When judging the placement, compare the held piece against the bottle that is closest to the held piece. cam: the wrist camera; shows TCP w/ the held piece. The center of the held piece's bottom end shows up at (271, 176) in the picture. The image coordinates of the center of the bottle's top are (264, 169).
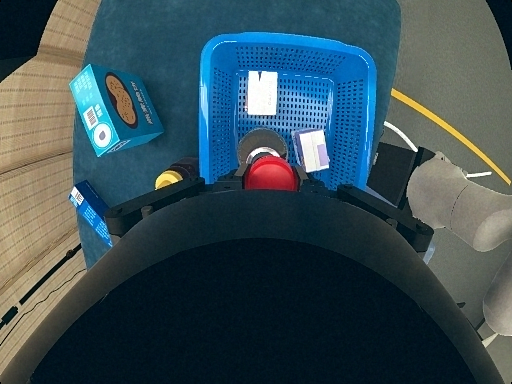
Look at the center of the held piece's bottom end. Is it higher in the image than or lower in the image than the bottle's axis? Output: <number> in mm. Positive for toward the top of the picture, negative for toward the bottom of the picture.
+1.7
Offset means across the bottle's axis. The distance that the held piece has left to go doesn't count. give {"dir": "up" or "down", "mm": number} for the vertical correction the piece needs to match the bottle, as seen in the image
{"dir": "down", "mm": 1.7}
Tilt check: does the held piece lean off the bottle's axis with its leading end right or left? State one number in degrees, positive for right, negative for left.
+3
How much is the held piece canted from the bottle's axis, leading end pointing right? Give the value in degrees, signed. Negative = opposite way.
+3
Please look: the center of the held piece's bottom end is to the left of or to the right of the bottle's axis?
Right
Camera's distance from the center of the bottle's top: 18.5 cm
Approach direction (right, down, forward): [0.01, -0.32, 0.95]
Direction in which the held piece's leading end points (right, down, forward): [0.07, -0.35, 0.94]
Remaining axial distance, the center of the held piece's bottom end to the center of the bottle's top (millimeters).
Hard to tell when looking along the axis: probably 25 to 44 mm. A look from the side would help.
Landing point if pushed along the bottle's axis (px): (269, 167)
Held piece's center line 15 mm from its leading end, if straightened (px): (272, 183)
